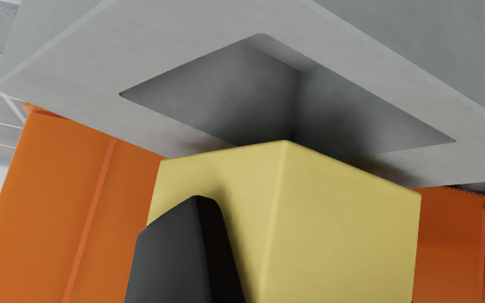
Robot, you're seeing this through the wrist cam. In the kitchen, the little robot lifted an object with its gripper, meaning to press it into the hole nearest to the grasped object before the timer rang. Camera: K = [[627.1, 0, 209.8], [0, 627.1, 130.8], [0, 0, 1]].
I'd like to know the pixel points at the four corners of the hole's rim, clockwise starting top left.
x=115, y=94, x=259, y=29, x=458, y=141, x=285, y=167

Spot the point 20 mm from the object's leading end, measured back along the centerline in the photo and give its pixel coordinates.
x=270, y=284

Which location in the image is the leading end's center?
x=285, y=175

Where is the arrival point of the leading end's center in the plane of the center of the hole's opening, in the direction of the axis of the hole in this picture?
x=289, y=153

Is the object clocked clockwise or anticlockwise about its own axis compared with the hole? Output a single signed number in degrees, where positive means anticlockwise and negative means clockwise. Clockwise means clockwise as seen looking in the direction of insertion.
-3

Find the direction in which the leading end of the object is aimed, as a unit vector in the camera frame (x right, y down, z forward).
[0.17, -0.95, 0.27]

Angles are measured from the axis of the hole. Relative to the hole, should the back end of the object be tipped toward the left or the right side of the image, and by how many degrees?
Toward the left side, 3 degrees

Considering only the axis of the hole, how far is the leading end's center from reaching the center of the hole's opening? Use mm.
4.3 mm

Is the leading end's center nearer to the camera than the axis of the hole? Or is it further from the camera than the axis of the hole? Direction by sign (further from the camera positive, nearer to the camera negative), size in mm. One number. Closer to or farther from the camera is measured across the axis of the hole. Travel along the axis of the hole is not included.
17.7

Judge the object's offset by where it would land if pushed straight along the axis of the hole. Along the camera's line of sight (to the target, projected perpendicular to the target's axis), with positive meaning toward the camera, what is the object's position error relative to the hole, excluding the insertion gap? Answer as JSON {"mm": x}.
{"mm": -17.7}

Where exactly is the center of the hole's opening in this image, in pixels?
x=275, y=116

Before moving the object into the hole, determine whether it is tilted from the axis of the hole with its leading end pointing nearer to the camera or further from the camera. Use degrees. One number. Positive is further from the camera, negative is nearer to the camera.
-3

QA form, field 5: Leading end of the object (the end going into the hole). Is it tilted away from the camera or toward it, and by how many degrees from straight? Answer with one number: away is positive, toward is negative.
-3°
